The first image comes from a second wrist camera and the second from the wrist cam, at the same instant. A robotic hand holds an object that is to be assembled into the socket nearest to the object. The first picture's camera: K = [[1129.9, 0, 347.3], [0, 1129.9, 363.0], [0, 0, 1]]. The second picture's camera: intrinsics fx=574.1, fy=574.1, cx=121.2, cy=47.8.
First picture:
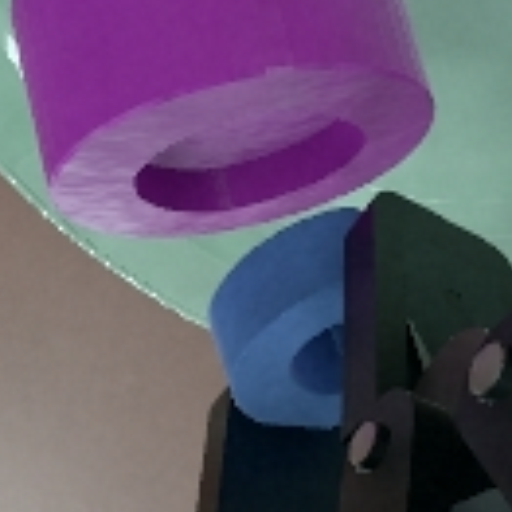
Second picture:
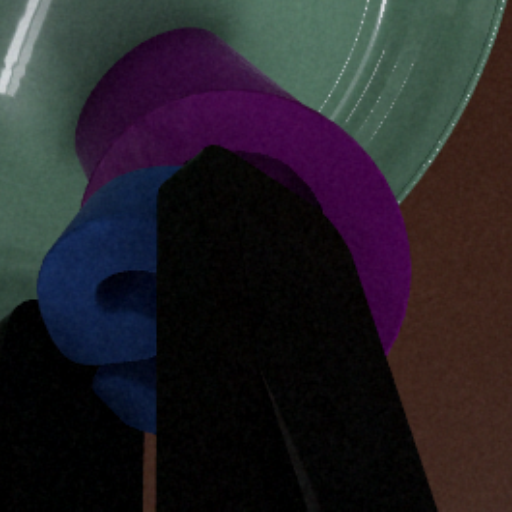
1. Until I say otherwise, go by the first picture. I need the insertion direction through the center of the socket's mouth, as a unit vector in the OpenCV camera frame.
[-0.25, -0.95, 0.18]

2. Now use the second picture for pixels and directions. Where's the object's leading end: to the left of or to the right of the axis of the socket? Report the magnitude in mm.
4.7 mm left

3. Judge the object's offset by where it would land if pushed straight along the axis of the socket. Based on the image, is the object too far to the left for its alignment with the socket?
Yes

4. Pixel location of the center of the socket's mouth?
(231, 252)

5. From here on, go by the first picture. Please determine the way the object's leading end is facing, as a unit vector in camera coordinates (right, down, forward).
[-0.32, -0.78, 0.54]

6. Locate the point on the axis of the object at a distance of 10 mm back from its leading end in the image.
(339, 348)

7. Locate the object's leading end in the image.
(316, 291)

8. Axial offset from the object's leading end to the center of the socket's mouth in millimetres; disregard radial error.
19.5 mm

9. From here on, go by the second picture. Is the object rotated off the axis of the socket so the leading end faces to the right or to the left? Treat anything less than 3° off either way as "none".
right

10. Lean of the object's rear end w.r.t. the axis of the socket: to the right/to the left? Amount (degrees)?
8° left

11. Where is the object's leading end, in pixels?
(187, 271)

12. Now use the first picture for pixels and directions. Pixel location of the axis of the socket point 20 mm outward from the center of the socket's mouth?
(281, 300)

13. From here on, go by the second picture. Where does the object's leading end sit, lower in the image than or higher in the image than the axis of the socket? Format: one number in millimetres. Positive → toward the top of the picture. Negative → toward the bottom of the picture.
+2.2

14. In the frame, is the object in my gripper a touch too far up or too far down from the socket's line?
up

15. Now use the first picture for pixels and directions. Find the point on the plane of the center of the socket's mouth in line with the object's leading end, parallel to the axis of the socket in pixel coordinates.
(282, 161)

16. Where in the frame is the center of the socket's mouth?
(247, 165)

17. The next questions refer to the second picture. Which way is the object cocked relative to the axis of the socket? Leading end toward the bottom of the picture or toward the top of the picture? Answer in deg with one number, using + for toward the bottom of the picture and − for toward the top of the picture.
-22

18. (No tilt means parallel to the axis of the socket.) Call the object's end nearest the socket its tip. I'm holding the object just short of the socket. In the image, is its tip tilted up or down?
Up

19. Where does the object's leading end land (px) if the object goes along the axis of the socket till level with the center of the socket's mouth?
(203, 237)
